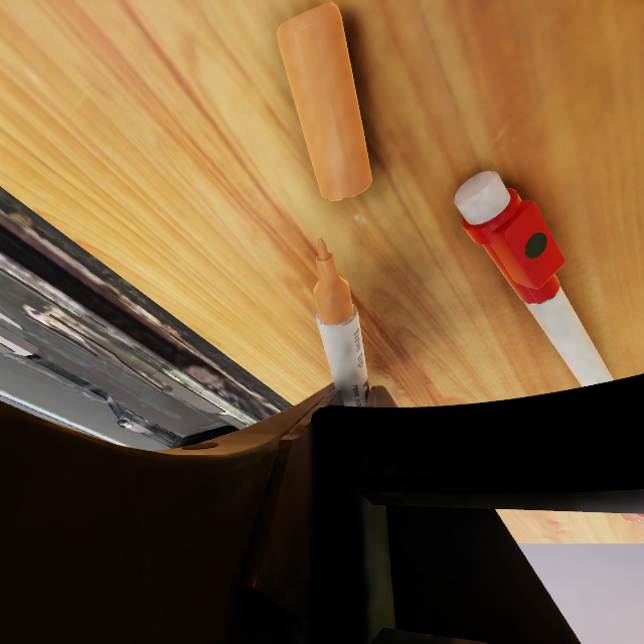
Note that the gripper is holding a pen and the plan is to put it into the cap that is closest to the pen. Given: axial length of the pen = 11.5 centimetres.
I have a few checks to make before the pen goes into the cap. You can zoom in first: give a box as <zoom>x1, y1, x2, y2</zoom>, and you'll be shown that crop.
<zoom>160, 140, 390, 370</zoom>
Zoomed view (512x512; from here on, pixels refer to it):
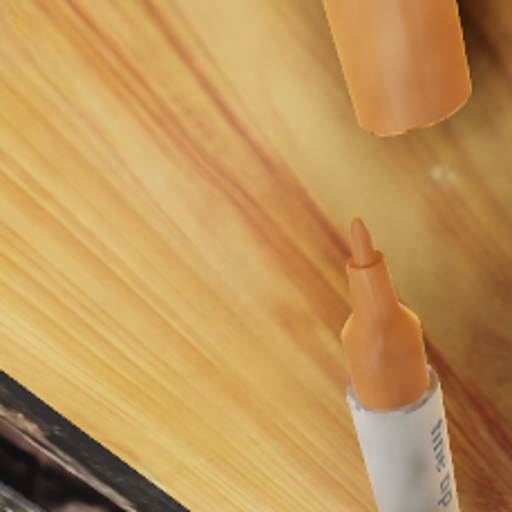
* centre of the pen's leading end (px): [356, 219]
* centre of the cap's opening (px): [415, 110]
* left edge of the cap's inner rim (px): [368, 126]
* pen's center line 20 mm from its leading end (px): [386, 360]
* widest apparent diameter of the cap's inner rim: 99 px
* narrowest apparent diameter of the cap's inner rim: 34 px
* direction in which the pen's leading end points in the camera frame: [-0.19, -0.74, -0.65]
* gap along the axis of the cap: 7 mm
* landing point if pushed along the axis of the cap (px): [337, 163]
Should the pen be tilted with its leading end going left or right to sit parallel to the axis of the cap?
left
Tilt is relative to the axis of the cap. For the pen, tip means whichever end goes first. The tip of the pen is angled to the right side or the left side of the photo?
It is angled to the right side.
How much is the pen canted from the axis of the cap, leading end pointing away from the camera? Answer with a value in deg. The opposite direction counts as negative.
0.7
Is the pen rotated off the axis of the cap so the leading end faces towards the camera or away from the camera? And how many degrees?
0.7° away
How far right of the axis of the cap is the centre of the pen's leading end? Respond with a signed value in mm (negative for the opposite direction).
-9
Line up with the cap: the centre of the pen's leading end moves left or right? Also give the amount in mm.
9 mm right
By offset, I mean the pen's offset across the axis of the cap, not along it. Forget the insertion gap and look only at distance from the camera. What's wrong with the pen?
Too close to the camera.
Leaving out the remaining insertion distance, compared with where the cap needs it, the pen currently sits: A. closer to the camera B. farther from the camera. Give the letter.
A
